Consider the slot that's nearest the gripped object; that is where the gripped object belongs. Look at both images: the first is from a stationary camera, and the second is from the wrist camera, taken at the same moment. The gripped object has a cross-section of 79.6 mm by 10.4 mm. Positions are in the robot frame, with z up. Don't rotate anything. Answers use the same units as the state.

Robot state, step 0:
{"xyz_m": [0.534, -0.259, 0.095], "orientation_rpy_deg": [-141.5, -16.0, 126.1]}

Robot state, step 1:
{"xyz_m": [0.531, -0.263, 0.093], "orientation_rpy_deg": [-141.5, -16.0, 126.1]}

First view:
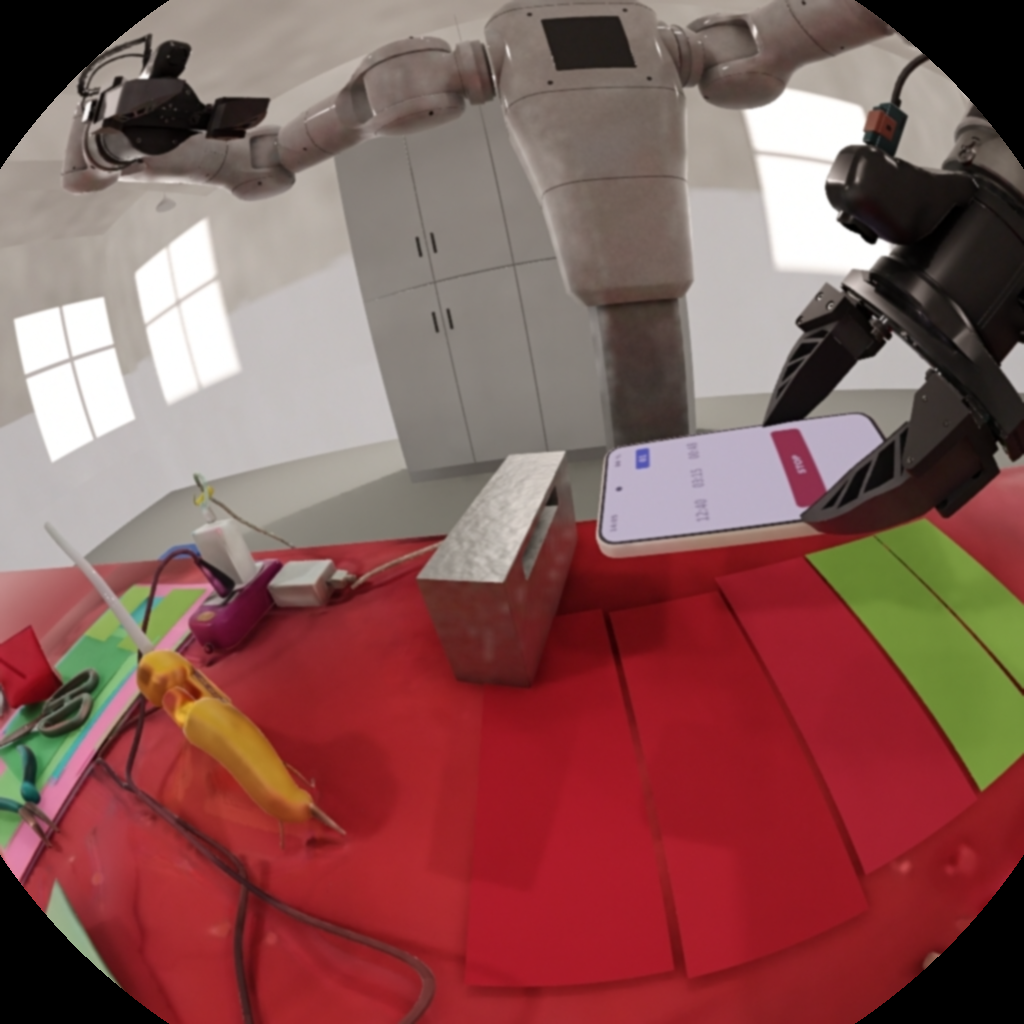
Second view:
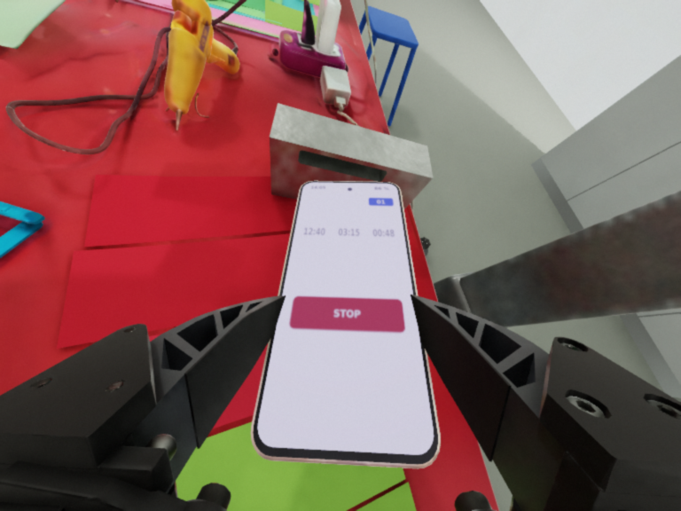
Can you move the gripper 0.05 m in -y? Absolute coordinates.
[0.531, -0.313, 0.093]
